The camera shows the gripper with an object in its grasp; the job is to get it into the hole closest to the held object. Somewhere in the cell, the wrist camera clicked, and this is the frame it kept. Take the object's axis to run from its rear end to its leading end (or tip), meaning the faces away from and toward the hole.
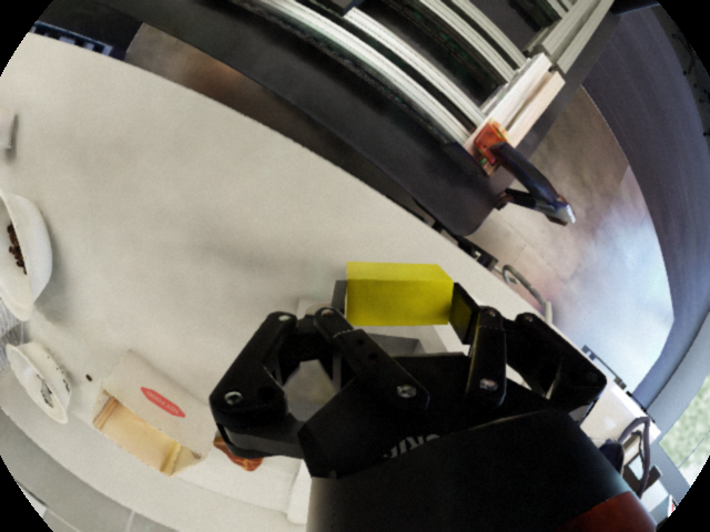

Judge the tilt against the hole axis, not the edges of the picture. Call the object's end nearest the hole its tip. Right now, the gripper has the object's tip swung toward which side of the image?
Right

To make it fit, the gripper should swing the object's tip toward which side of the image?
Left

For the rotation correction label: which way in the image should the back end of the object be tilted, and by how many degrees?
Right, 11°

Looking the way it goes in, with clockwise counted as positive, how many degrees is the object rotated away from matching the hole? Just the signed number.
+4

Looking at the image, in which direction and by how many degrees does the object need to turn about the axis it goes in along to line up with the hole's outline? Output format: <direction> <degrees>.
counterclockwise 4
